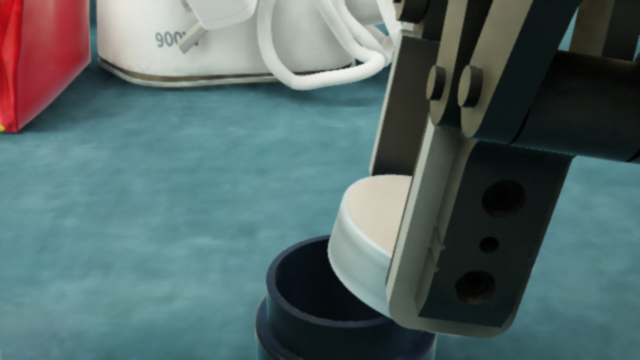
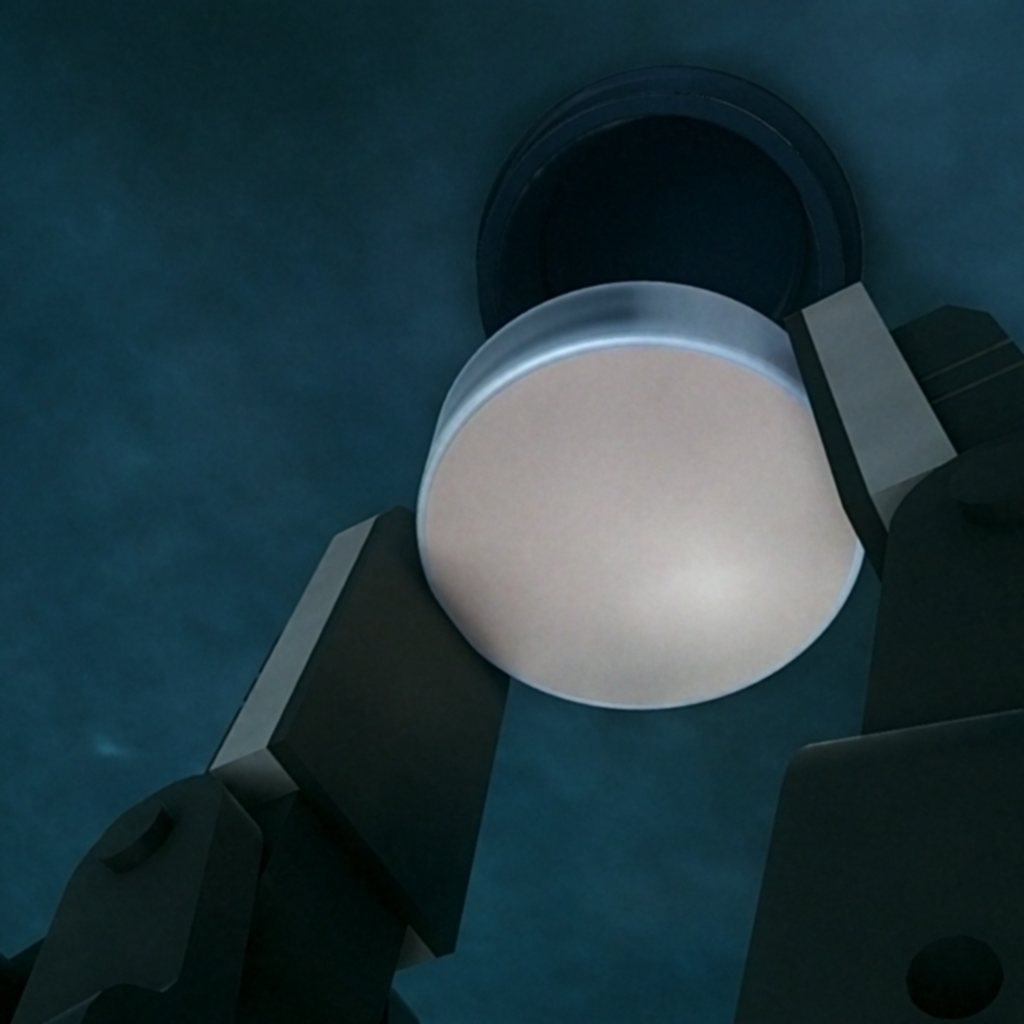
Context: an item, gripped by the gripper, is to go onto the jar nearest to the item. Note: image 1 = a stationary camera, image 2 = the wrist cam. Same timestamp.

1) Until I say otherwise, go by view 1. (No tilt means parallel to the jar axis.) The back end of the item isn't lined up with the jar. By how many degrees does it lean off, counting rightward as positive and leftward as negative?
+14°

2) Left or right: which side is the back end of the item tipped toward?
Right

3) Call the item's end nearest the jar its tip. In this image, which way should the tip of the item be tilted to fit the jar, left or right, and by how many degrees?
Right, 14 degrees

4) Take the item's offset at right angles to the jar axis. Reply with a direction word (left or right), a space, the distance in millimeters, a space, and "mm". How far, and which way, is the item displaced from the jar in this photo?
right 15.7 mm

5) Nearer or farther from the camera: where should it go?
farther

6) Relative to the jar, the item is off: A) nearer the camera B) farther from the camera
A

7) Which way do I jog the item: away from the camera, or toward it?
away

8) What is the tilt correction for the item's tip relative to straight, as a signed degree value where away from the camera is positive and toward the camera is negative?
+2°

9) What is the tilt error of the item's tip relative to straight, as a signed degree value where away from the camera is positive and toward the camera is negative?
-2°
